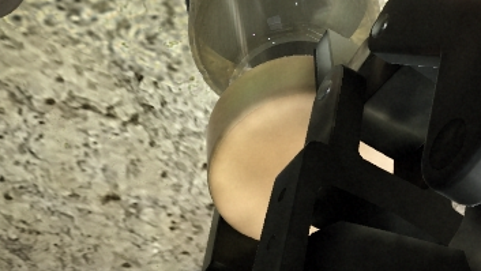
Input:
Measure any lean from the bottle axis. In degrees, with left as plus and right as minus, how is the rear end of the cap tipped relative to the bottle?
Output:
-4°
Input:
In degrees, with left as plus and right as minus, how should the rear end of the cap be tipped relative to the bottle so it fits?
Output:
+4°
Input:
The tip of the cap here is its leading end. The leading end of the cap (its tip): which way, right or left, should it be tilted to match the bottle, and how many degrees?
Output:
Right, 4°
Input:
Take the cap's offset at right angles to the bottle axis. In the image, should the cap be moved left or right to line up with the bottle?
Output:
Right
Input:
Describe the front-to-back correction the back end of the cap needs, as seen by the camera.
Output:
Leaning away from the camera
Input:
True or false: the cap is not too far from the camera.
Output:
True
